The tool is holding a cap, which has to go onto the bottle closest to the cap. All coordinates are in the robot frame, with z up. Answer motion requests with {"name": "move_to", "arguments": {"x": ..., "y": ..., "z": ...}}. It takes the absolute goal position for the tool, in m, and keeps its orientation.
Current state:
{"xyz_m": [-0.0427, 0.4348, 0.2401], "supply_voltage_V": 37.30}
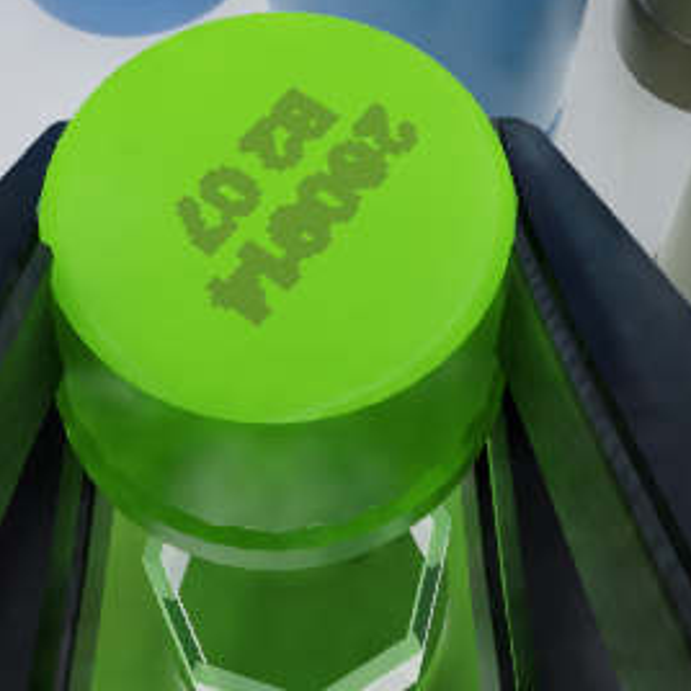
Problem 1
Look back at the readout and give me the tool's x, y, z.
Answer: [-0.0427, 0.4348, 0.2401]
